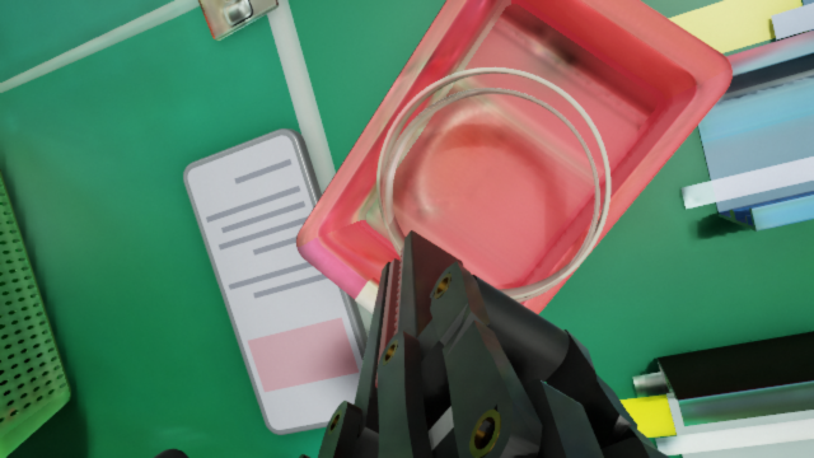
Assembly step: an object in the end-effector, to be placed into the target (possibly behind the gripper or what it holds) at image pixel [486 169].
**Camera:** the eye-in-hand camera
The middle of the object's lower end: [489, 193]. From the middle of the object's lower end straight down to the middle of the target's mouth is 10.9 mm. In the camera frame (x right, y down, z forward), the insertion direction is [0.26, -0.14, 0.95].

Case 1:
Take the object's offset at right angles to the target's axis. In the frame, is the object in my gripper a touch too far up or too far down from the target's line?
down
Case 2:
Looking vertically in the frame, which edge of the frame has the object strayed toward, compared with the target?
The bottom edge
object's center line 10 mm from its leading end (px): [484, 197]
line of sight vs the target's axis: 7 degrees
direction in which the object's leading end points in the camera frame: [0.32, -0.19, 0.93]
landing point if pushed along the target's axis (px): [492, 191]
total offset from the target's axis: 8 mm
